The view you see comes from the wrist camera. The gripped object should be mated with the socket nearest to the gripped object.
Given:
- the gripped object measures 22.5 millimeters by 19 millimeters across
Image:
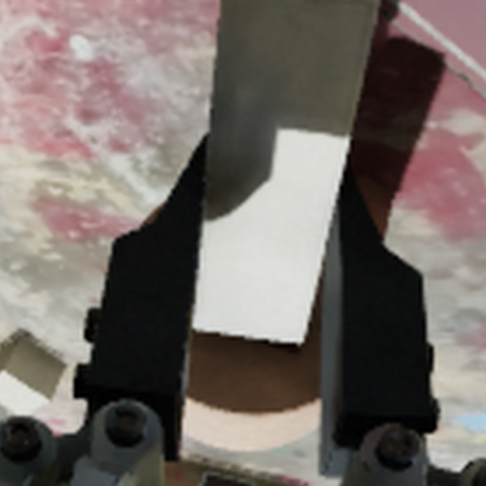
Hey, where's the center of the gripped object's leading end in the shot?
[252, 300]
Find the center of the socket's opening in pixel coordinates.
[252, 288]
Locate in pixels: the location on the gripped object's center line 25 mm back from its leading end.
[264, 221]
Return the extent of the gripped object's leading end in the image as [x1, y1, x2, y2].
[192, 258, 308, 344]
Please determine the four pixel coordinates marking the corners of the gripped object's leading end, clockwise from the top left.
[205, 258], [308, 273], [303, 344], [192, 329]
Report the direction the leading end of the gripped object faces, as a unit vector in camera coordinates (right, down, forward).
[-0.15, 0.79, 0.59]
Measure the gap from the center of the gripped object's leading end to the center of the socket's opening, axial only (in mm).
4 mm
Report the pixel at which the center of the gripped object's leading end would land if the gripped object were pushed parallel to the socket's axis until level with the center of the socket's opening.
[251, 307]
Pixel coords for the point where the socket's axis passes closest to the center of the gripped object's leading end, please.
[253, 281]
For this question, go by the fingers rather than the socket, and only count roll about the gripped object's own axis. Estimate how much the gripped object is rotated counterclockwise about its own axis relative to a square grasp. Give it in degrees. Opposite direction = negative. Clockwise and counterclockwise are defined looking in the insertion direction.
-2.7
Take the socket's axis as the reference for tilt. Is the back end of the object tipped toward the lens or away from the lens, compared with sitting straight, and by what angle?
Away from the lens, 15.9°
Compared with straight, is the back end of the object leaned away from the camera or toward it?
Away from the camera
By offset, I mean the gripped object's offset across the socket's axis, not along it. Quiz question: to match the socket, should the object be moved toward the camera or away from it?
Away from it
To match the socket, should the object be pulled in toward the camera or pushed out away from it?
Pushed out
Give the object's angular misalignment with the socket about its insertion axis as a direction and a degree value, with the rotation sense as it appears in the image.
anticlockwise 9.0 deg
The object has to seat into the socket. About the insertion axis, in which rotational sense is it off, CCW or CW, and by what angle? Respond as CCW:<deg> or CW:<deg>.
CCW:9.0
